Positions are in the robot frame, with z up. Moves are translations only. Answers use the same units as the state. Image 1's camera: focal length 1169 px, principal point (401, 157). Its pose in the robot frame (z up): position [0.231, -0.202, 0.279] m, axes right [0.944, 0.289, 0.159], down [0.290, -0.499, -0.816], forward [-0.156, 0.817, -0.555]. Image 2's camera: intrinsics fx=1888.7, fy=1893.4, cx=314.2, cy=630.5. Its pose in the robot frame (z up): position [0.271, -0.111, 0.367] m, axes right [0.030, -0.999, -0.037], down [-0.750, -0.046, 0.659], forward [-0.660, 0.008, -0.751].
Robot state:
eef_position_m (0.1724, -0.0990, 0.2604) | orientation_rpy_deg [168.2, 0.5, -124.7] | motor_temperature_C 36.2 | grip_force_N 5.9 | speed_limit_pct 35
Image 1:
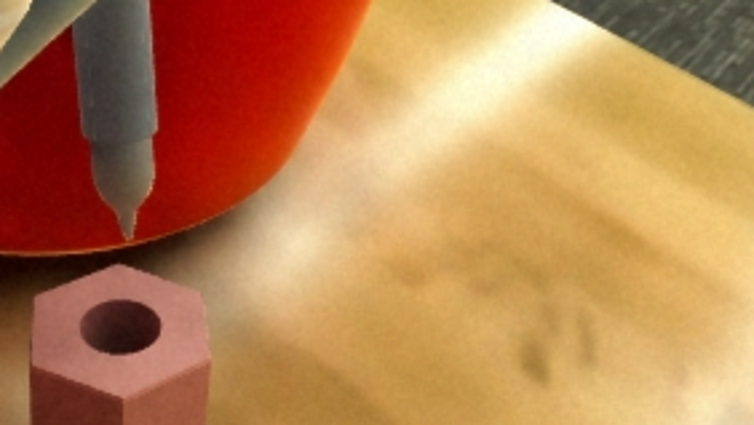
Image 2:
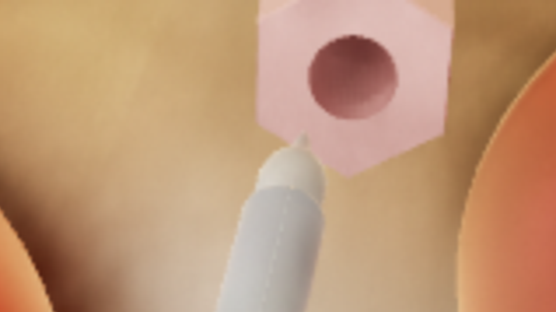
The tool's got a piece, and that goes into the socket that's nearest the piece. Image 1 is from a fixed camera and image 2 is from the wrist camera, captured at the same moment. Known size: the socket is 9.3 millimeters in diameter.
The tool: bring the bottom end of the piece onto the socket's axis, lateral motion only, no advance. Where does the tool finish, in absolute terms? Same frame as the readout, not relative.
(0.1741, -0.1035, 0.2604)

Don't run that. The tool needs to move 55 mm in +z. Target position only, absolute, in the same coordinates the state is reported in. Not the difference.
(0.1724, -0.0990, 0.3154)

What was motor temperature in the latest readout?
36.2 C
